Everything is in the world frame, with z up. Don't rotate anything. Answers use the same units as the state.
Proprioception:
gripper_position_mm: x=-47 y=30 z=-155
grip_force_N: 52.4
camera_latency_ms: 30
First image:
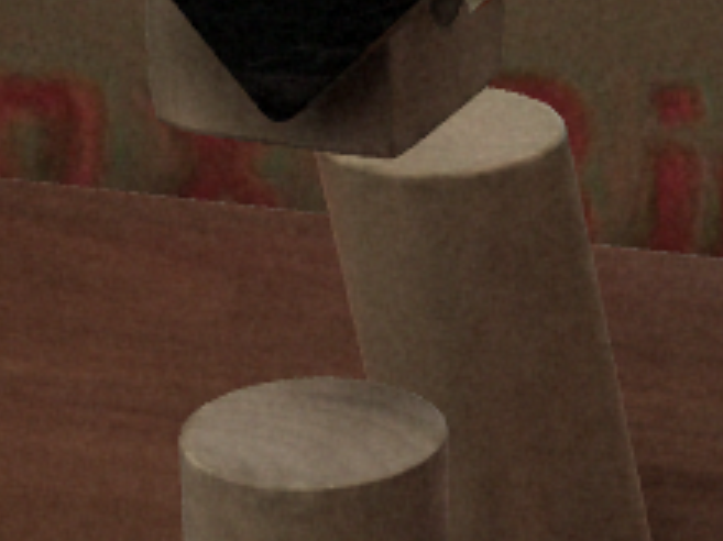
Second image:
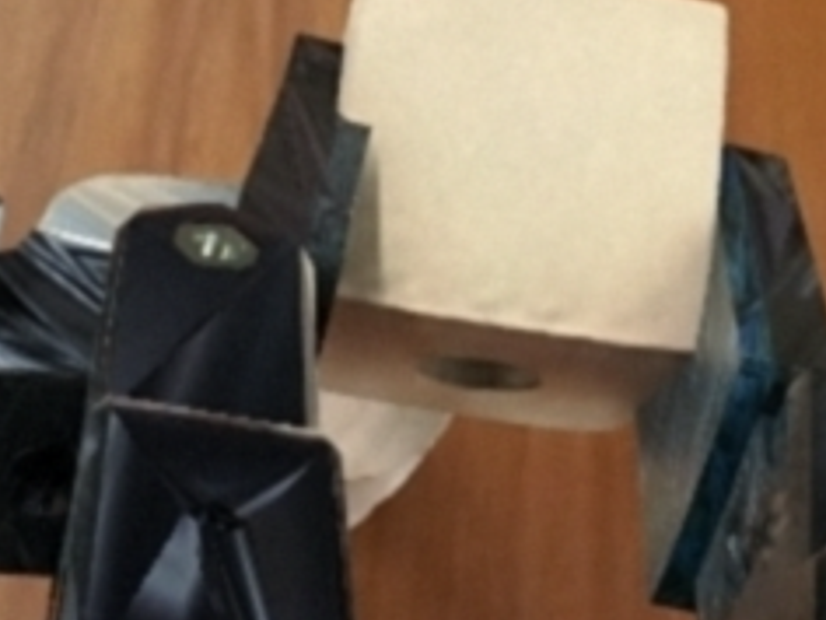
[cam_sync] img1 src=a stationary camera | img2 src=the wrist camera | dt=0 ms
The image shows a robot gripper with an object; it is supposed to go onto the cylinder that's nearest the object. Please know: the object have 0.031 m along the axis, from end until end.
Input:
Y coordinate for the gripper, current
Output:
30

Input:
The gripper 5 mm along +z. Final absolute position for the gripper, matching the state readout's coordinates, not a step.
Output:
x=-47 y=30 z=-150
